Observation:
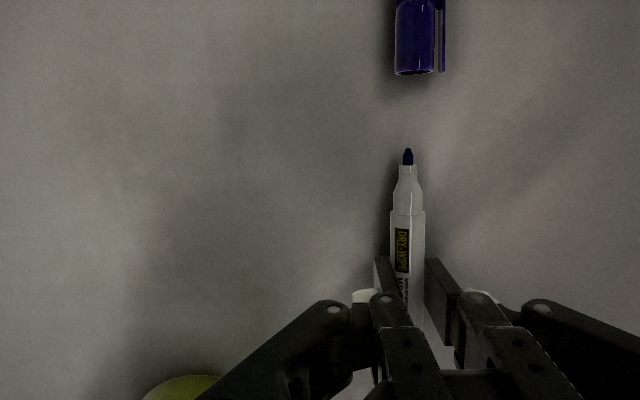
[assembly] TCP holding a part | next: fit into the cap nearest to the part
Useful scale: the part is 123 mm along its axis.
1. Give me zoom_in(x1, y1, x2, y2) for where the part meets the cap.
zoom_in(310, 10, 530, 230)
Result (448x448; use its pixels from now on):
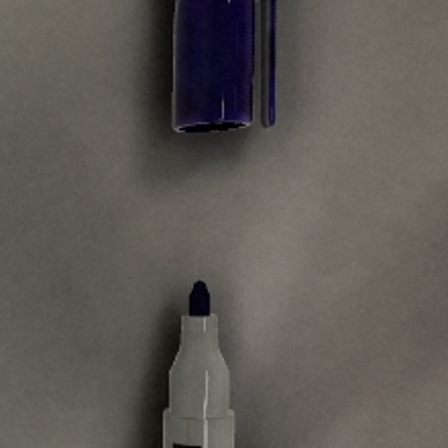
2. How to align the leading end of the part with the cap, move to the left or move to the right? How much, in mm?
2 mm right
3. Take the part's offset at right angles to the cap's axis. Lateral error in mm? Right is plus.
-2 mm
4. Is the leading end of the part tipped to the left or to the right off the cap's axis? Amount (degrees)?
1° left
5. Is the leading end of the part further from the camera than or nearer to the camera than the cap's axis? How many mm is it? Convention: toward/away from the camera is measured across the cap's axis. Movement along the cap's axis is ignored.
Hard to tell from this view: probably between 3 mm nearer and 10 mm further. I'd look again from closer, or from another side.
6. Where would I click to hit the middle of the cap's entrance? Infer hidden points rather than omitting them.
(211, 126)
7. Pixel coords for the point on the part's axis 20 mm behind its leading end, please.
(199, 373)
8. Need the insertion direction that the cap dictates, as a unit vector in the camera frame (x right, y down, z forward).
[-0.03, -0.98, -0.21]
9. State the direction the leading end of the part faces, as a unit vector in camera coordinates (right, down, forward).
[-0.04, -0.98, -0.19]
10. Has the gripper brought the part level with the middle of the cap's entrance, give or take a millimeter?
no
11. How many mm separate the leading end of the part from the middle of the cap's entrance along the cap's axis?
31 mm
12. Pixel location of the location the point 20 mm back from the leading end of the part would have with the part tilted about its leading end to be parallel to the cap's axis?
(197, 373)
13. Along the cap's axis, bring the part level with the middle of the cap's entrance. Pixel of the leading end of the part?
(202, 127)
